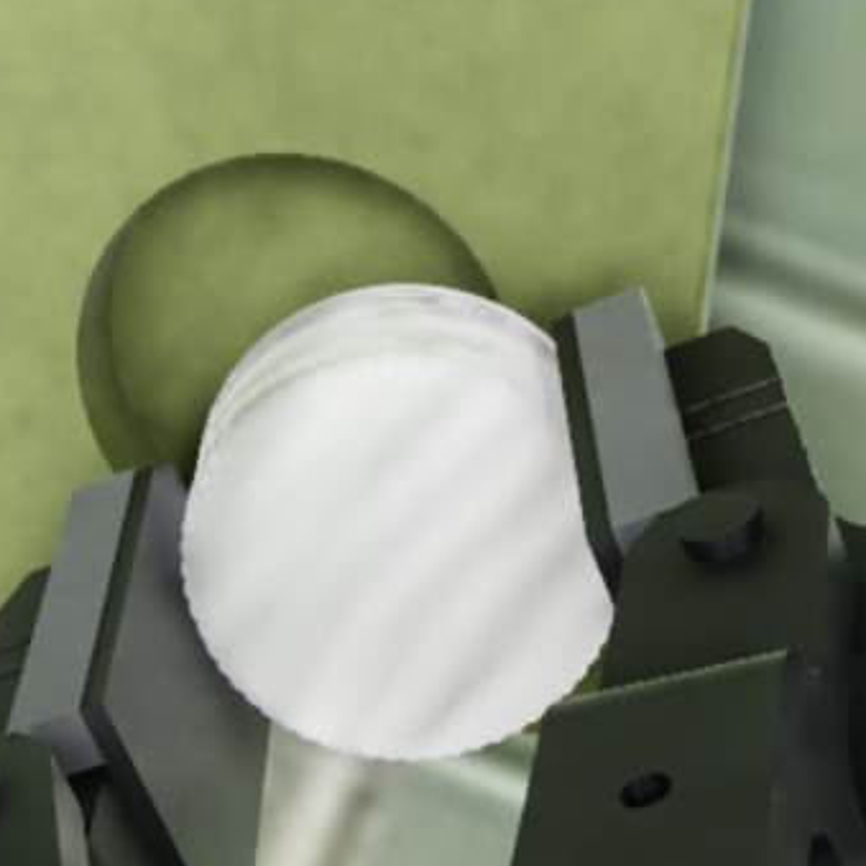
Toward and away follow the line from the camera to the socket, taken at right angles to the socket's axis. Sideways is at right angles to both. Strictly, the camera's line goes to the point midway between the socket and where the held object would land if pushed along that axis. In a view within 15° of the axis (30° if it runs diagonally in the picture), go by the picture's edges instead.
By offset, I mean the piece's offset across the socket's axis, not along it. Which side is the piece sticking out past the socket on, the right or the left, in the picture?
right
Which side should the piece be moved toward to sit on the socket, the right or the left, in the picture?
left
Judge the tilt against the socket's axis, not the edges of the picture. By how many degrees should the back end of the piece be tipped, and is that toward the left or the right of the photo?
8°, toward the left.
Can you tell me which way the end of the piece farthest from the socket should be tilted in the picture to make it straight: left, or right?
Left
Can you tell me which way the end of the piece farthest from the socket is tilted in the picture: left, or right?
Right
